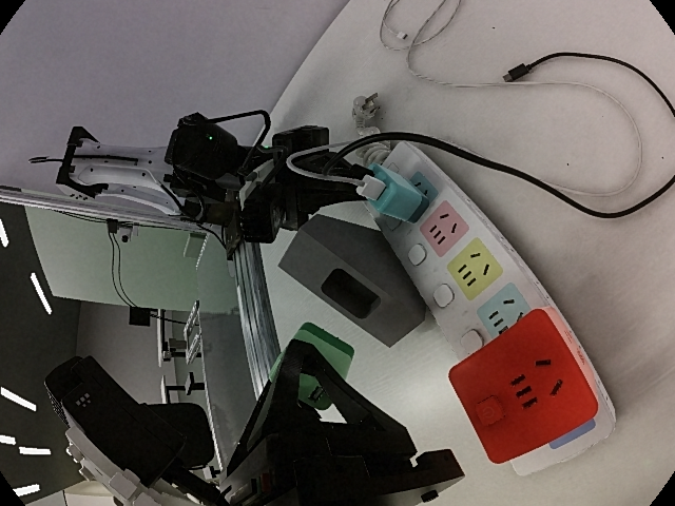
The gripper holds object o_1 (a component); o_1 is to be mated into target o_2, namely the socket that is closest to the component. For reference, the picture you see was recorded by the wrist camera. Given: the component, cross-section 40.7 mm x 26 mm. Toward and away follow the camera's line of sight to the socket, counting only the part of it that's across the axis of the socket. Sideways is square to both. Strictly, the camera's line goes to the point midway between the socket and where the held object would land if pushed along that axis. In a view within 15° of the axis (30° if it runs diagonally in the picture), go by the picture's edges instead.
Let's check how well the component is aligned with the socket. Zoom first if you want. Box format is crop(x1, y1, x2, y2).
crop(210, 230, 430, 450)
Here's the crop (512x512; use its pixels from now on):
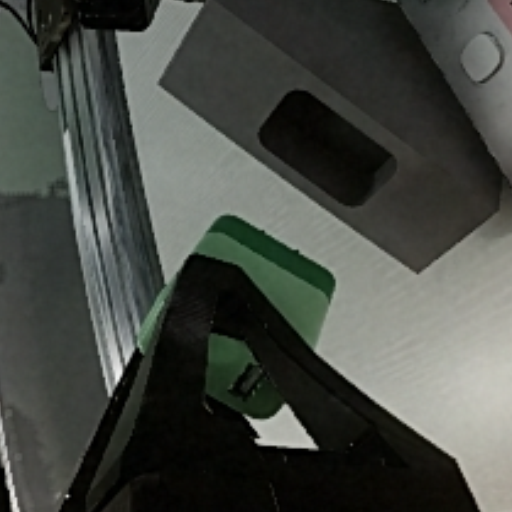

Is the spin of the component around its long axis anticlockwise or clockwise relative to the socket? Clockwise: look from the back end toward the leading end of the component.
anticlockwise

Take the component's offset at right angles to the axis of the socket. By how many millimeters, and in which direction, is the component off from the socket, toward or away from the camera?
21.9 mm away from the camera

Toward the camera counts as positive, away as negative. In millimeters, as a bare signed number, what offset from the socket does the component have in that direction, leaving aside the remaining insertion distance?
-21.9

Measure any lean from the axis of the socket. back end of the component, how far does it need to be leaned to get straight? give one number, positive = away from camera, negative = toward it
+15°

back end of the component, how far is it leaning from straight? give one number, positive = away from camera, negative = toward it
-15°

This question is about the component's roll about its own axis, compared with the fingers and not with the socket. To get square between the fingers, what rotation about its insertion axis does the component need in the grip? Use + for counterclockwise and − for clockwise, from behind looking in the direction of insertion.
-2°

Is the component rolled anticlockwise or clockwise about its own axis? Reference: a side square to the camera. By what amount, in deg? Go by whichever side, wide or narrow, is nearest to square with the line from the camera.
clockwise, 5°

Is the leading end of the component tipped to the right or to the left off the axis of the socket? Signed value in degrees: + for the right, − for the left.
0
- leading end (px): (277, 245)
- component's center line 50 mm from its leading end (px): (230, 336)
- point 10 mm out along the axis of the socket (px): (317, 168)
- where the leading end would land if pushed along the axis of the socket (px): (304, 194)
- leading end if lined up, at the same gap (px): (299, 202)
